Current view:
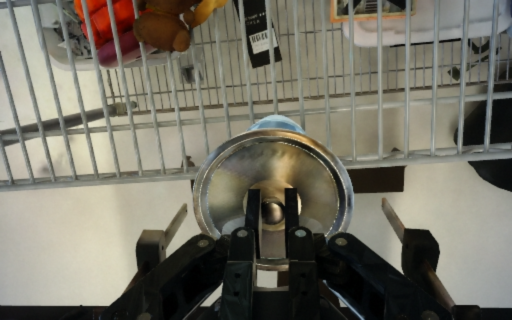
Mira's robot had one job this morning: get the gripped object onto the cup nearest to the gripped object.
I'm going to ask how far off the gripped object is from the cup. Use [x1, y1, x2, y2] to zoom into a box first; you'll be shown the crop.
[170, 50, 440, 320]
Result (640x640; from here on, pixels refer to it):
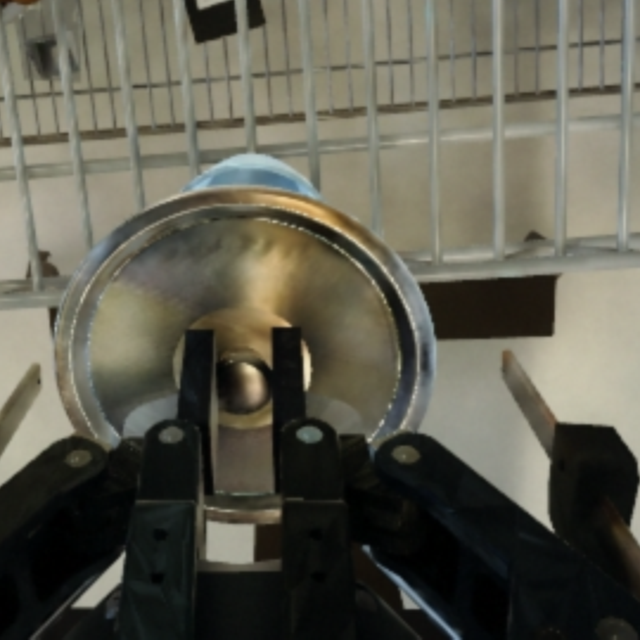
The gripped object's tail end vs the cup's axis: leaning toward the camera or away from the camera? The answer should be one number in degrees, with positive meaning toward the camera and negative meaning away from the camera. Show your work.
If it were straight, the gripped object would be seen about 22° from end-on
It's seen about 27° from end-on
Its tail end leans 27 - 22 = 5° away from the camera, so its leading end points toward the camera
So: -5
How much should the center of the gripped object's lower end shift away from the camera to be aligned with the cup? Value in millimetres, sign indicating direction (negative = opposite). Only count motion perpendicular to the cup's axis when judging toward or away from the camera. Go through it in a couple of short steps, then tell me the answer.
Leading end at (242, 362), cup at (248, 256)
Gap along the axis ≈ 7.1 mm
Pushed straight on, it lands at (243, 352)
Its miss has a component of 95.5 px away from the camera
Scale that way ≈ 3.56 px/mm
Offset = 95.5 / 3.56 = 26.8 mm
So: -26.8
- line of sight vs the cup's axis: 15°
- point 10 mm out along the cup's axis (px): (247, 266)
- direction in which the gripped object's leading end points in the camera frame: [0.06, -0.35, 0.93]
